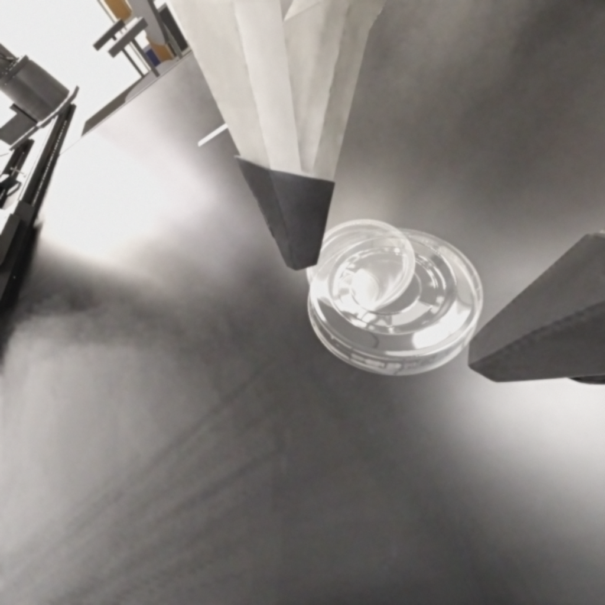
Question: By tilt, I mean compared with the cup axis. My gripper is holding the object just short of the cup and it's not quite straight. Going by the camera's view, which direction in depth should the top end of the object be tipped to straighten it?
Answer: Toward the camera
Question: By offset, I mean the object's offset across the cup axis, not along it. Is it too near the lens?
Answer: Yes
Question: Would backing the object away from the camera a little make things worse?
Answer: No
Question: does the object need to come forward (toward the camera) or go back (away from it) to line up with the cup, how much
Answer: back, 18.5 mm
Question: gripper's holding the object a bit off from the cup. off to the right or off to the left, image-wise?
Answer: to the right
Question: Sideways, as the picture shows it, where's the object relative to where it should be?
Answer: Too far right
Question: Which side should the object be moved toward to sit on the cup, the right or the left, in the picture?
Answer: left
